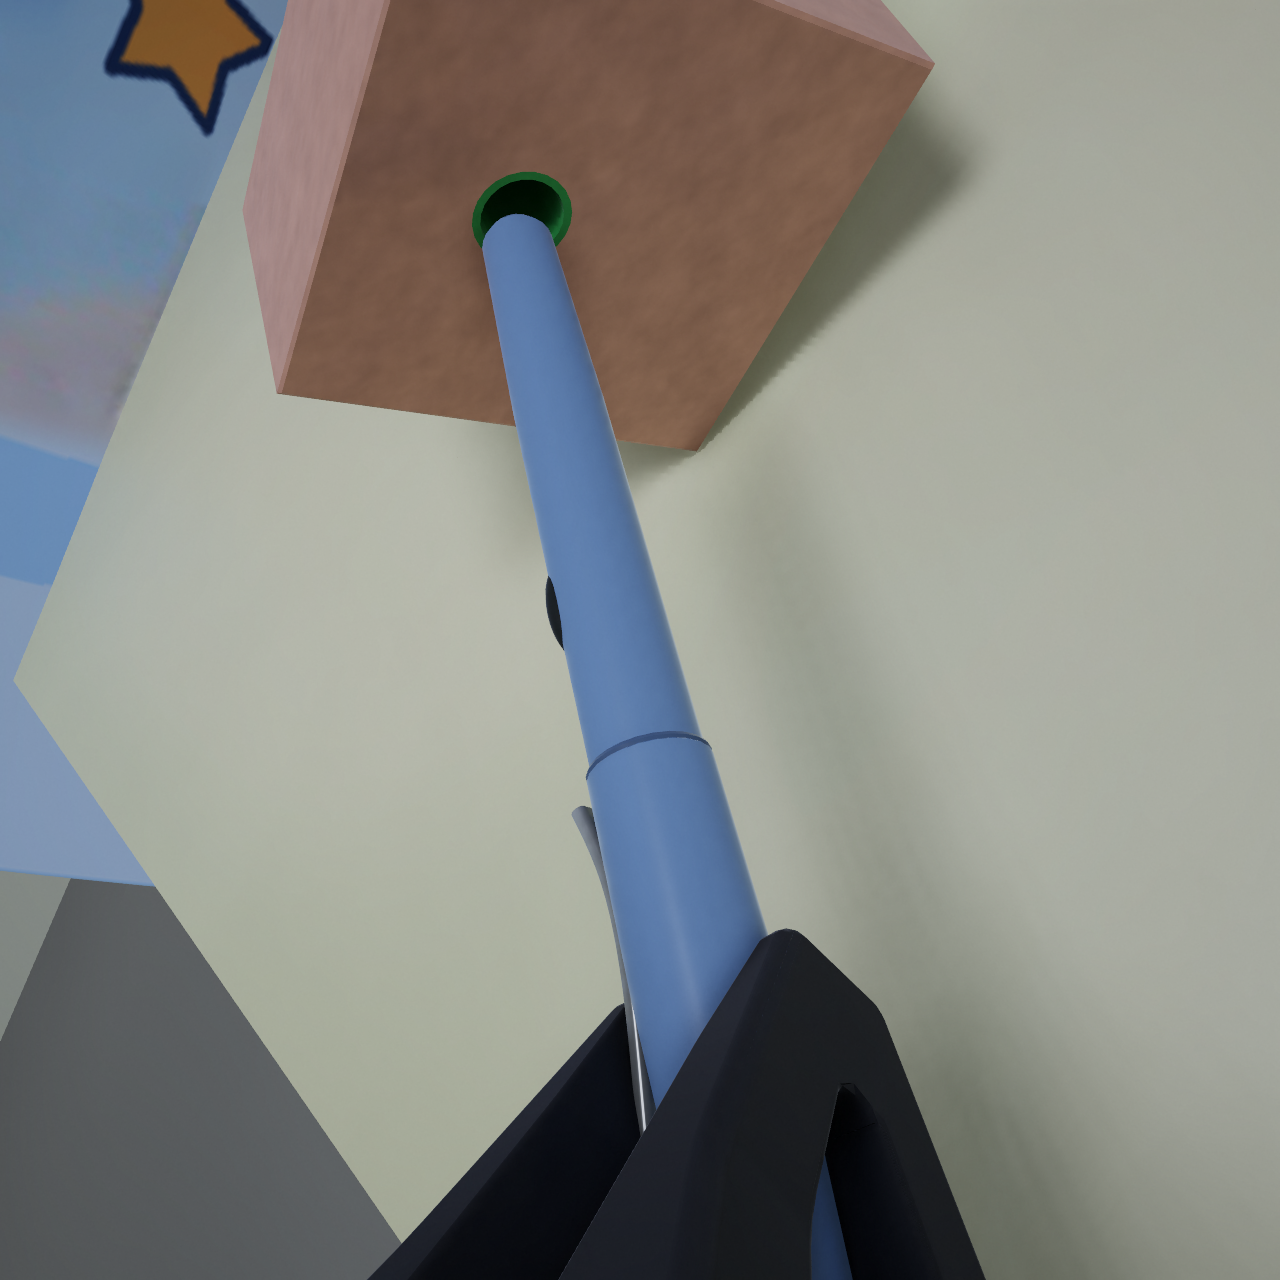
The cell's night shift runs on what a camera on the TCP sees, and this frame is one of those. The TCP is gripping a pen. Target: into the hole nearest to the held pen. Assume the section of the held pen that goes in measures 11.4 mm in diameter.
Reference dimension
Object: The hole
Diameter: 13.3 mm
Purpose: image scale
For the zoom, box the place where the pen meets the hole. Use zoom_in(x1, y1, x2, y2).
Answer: zoom_in(270, 0, 780, 510)
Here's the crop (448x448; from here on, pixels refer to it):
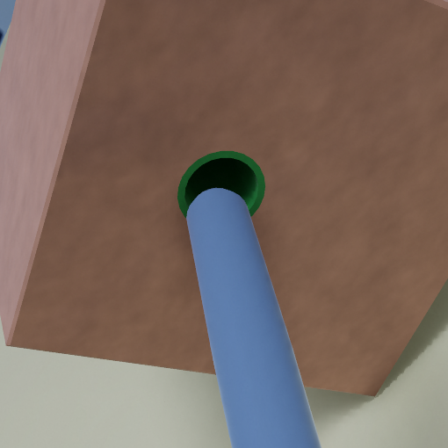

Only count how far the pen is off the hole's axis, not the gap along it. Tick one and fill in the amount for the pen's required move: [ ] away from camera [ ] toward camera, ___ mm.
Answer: Away from camera, 9 mm

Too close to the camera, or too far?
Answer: Too close.

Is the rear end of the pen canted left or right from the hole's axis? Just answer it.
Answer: left

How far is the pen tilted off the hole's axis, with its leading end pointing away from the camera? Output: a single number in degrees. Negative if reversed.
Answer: -1

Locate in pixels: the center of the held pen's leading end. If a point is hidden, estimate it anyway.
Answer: (215, 207)

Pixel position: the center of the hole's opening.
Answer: (221, 192)

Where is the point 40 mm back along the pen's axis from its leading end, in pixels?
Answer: (261, 390)

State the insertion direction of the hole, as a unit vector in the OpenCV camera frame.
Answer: [-0.30, -0.78, 0.55]

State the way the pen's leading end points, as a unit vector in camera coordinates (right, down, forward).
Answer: [-0.22, -0.82, 0.52]

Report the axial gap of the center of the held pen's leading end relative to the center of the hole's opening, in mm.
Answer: 16 mm

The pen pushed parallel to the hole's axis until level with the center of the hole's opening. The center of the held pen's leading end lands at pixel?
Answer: (193, 152)

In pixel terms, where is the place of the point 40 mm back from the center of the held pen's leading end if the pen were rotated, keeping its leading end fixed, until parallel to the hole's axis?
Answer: (283, 377)
